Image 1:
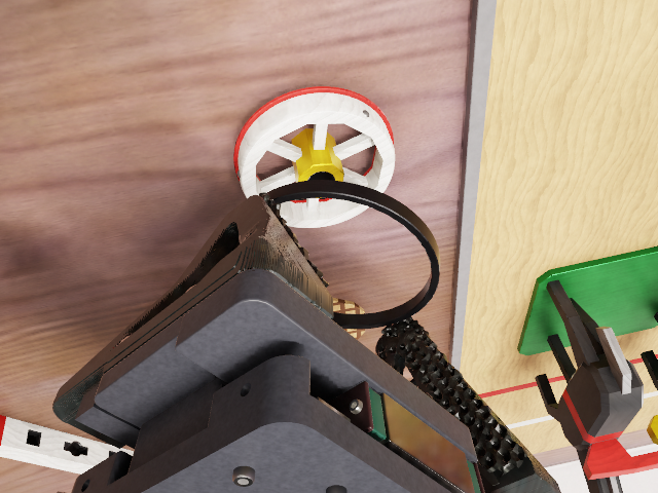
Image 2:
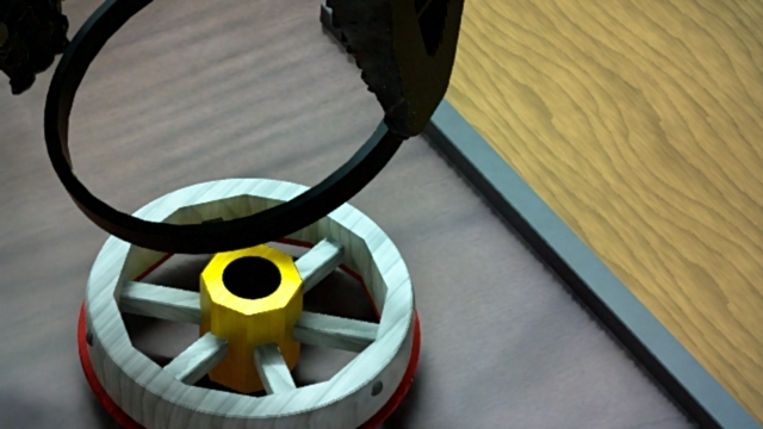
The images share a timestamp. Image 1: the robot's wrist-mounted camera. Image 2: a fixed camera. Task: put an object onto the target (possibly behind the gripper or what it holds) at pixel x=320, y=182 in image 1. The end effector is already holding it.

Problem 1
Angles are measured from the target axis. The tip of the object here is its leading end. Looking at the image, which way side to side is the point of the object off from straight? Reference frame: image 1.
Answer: Right

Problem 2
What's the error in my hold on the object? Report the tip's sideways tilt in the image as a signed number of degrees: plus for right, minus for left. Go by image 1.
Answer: 19.3°

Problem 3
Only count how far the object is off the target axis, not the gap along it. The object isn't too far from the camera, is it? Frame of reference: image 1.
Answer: No, it isn't.

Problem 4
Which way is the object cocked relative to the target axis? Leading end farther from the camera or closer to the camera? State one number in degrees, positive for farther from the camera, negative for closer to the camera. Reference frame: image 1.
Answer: 5.3
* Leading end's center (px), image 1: (337, 257)
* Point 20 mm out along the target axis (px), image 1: (329, 216)
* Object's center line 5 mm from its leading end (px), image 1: (334, 267)
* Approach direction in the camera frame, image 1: [-0.17, -0.75, 0.64]
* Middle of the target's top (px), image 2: (251, 277)
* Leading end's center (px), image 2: (238, 95)
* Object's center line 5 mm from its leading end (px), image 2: (230, 78)
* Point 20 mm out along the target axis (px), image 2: (253, 206)
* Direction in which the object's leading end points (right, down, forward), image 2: [0.26, 0.59, 0.77]
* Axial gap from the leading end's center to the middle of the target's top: 44.8 mm
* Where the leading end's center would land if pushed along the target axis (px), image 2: (233, 261)
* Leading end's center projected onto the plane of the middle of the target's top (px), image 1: (317, 172)

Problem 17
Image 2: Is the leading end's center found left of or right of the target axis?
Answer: Left

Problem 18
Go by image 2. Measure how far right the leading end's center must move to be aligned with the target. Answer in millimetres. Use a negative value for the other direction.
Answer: 3.6

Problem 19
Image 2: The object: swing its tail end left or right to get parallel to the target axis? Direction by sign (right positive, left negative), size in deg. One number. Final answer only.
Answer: 18.8

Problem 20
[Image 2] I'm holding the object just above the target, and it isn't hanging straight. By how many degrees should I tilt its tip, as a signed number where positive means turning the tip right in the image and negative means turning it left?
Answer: -18.8°

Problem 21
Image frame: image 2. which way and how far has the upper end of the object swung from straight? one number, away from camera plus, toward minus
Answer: -6.8°
